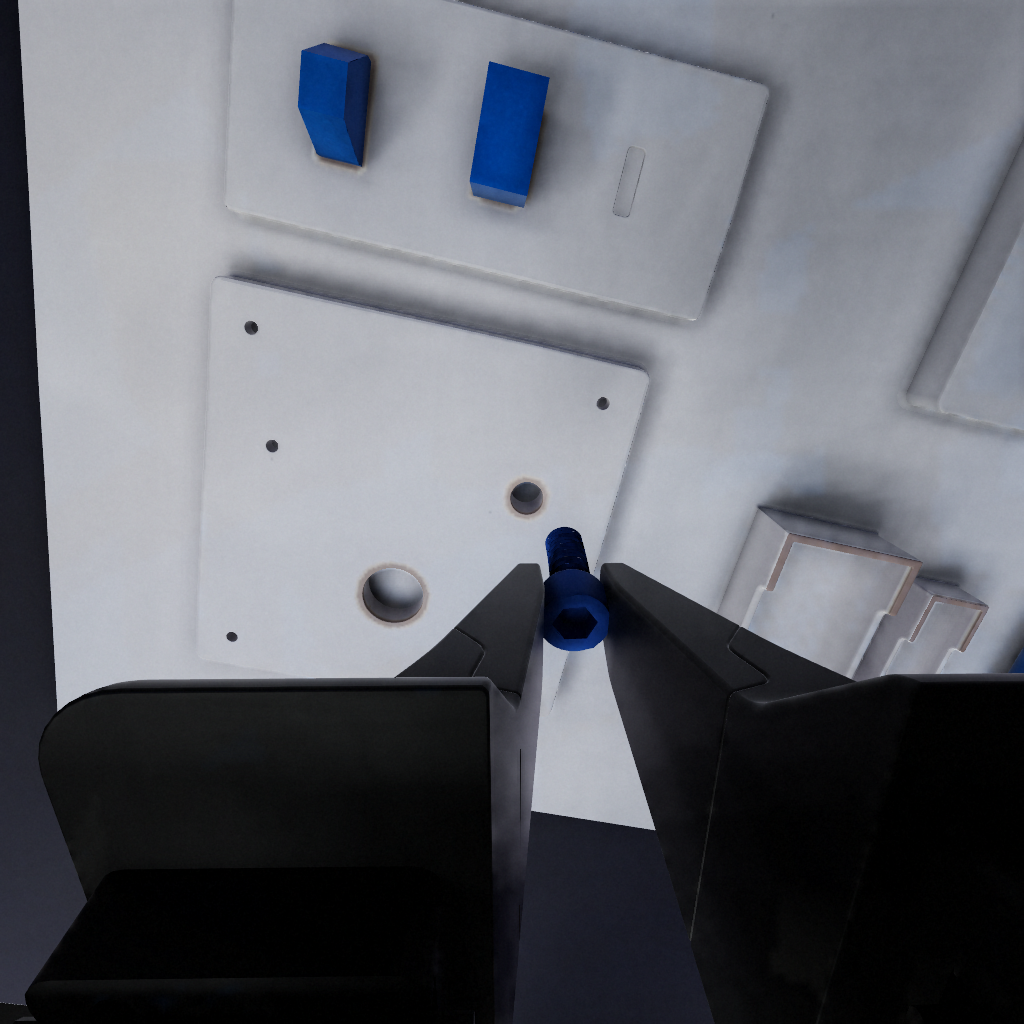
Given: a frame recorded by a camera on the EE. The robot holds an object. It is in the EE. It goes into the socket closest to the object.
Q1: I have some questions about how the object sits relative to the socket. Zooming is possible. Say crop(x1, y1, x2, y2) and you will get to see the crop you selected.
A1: crop(470, 430, 680, 640)
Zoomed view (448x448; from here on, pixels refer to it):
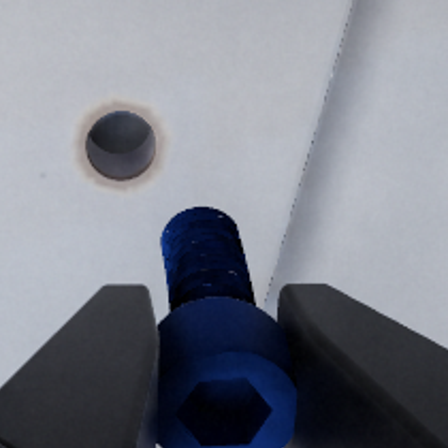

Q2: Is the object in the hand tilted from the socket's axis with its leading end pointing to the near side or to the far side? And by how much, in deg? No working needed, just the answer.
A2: near side, 6°

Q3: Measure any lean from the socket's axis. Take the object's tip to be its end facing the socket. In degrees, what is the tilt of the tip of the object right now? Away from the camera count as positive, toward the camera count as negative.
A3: -6°

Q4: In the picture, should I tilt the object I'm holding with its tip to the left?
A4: Yes

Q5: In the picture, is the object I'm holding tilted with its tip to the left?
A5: No

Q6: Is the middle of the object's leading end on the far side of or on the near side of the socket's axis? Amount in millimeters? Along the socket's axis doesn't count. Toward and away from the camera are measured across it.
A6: near side, 2 mm

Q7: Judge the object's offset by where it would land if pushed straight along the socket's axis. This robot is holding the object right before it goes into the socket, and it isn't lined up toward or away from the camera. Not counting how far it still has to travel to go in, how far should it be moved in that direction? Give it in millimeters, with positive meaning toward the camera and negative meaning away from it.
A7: -2 mm

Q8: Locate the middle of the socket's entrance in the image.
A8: (120, 146)

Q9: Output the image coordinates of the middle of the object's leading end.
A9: (200, 238)

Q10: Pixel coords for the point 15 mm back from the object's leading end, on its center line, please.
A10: (211, 321)

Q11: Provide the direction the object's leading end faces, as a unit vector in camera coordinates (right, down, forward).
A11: [0.01, -0.45, 0.89]

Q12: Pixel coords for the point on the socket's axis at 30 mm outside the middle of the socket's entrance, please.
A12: (129, 238)

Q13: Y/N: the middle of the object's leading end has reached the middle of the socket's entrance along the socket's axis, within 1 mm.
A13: no

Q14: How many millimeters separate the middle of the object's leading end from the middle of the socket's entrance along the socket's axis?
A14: 37 mm

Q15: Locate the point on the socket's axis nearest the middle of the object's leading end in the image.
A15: (132, 265)

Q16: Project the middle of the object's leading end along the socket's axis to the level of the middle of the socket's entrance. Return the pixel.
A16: (173, 124)
